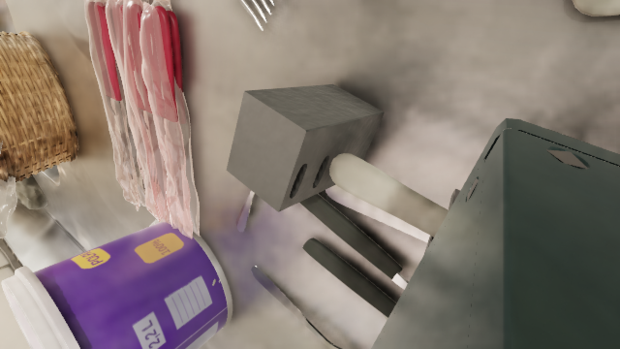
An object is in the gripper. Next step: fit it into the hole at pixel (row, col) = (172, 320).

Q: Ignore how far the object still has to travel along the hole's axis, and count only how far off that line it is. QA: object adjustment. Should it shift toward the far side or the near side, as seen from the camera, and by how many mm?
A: Far side, 2 mm

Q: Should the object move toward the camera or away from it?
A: away

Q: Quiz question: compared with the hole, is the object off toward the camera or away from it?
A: Toward it

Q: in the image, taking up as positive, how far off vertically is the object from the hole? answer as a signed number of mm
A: +7 mm

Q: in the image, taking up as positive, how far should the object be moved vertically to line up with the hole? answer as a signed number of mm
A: -7 mm

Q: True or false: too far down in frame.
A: False

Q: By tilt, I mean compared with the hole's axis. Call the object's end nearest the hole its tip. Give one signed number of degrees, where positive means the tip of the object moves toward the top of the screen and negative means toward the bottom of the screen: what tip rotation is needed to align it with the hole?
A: 4
